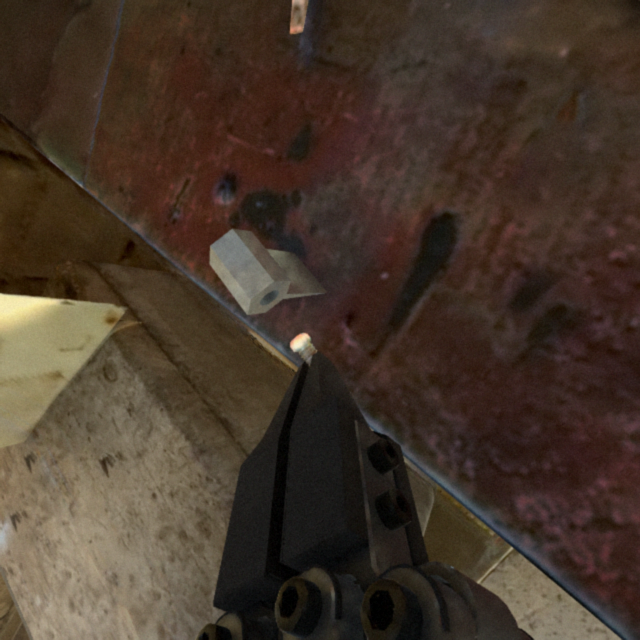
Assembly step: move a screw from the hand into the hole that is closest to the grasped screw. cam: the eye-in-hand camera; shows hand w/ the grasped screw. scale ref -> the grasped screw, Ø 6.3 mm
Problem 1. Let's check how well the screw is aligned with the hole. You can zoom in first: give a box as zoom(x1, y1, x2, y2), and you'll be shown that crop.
zoom(240, 260, 350, 370)
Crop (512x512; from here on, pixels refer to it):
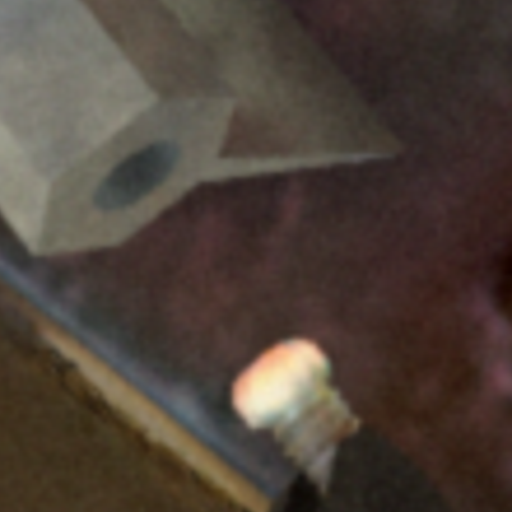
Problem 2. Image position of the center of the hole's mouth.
(137, 176)
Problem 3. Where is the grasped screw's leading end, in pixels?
(262, 360)
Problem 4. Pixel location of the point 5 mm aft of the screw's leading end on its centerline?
(311, 422)
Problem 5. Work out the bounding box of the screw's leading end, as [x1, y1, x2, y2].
[222, 328, 302, 392]
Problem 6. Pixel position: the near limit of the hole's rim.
(124, 159)
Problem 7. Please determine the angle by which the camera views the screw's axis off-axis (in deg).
80°
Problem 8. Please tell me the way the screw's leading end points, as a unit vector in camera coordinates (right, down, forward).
[-0.62, -0.77, 0.17]
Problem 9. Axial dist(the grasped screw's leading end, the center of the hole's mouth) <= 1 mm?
no
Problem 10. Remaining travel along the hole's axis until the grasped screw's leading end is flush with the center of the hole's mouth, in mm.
16.5 mm
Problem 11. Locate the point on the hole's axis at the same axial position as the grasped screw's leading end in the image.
(280, 361)
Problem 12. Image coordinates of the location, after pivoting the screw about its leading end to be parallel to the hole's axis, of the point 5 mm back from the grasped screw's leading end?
(309, 421)
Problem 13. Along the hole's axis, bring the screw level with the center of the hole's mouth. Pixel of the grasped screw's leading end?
(116, 170)
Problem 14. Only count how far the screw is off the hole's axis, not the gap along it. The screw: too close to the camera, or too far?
Too close
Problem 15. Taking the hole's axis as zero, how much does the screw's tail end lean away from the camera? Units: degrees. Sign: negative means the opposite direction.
7
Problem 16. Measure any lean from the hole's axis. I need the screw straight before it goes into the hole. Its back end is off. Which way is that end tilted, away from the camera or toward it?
Away from the camera.
